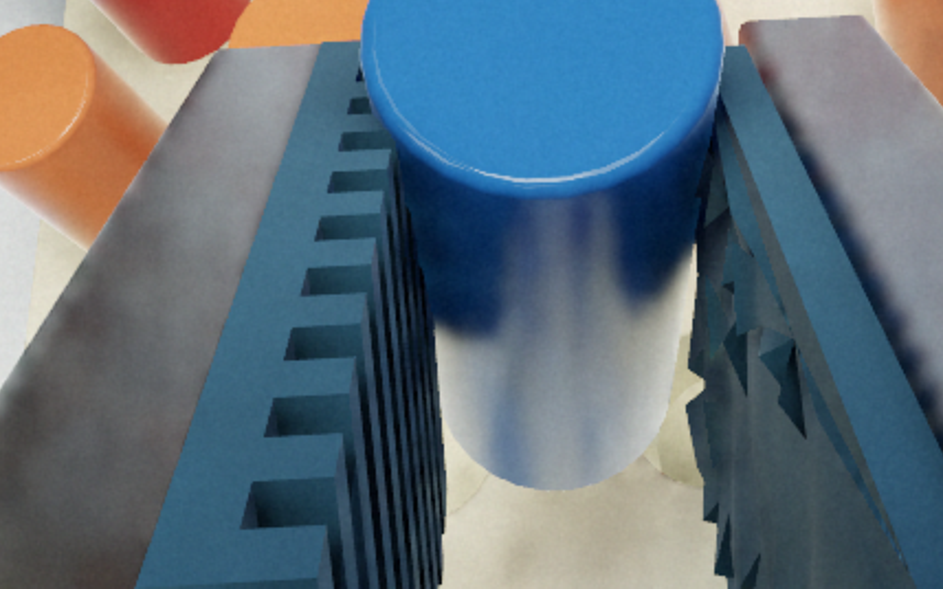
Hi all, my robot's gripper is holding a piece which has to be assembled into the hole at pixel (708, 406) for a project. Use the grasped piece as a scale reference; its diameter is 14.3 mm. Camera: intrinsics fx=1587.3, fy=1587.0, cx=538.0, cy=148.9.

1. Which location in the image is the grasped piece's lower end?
x=554, y=379

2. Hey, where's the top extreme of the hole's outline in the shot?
x=705, y=329

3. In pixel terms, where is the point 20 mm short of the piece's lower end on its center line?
x=549, y=243

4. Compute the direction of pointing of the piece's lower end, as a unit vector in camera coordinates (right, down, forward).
[0.02, 0.47, 0.88]

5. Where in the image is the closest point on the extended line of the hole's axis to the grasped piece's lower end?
x=595, y=214

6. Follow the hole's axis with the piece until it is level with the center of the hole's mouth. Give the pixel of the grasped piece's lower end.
x=682, y=532

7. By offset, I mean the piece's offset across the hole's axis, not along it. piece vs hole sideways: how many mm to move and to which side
2.8 mm, right

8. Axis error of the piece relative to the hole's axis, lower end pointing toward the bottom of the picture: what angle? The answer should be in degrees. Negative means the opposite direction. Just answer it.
1.0

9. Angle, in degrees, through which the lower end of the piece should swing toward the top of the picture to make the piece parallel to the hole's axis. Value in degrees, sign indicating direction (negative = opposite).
1.0

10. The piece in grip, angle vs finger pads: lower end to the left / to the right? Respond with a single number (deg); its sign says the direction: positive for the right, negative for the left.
0.0

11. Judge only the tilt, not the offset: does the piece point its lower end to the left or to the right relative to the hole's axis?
left

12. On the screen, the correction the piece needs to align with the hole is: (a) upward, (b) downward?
(a) upward
